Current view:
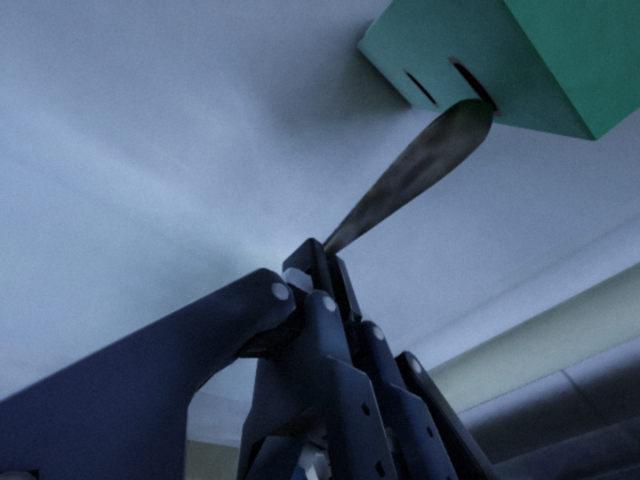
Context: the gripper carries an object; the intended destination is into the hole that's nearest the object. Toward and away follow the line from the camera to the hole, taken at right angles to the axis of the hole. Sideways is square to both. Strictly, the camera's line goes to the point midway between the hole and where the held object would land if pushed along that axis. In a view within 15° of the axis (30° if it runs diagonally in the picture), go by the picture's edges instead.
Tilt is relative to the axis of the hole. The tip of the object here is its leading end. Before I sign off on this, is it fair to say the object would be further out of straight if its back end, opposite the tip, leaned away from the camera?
No
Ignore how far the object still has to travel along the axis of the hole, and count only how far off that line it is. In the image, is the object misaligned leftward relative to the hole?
No
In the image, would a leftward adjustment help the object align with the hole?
Yes
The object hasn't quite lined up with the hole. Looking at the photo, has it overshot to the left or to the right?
It has overshot to the right.
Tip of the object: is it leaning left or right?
Right.
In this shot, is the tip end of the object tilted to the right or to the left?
It's tilted to the right.
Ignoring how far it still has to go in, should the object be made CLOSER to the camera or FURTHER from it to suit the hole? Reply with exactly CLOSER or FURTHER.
FURTHER
